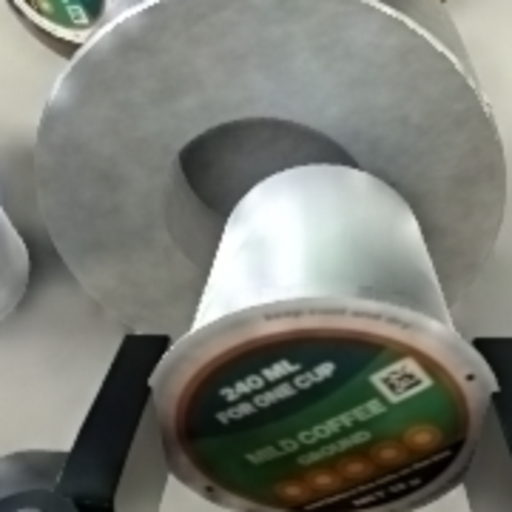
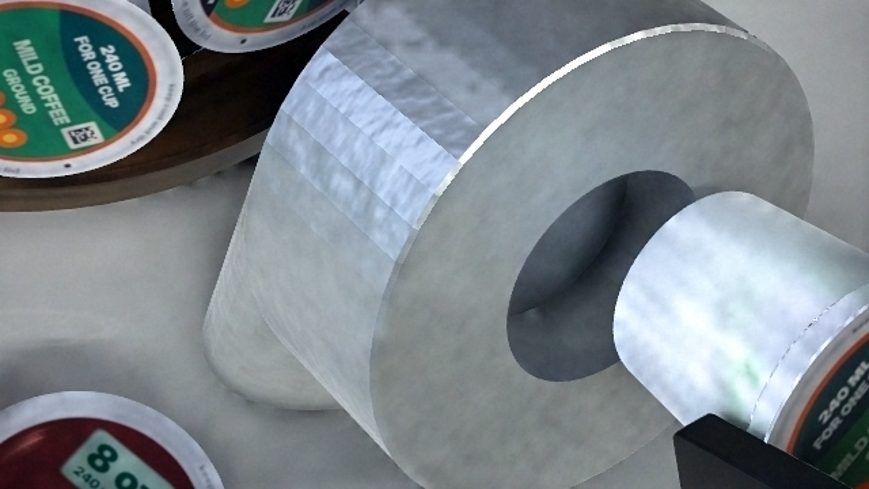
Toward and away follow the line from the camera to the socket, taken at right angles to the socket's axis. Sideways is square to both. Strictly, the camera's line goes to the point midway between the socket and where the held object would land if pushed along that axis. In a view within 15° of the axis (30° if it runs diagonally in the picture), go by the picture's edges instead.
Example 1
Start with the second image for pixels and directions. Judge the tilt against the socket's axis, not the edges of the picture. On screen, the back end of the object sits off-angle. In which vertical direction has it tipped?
Up
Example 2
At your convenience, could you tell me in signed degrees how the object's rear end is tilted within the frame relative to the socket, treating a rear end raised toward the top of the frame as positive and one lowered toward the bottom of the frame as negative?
+2.1°
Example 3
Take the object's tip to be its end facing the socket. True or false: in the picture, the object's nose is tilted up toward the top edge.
False
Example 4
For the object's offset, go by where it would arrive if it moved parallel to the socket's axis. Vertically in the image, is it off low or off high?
High
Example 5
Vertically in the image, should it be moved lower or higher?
Lower
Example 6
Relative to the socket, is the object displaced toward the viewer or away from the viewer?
Away from the viewer
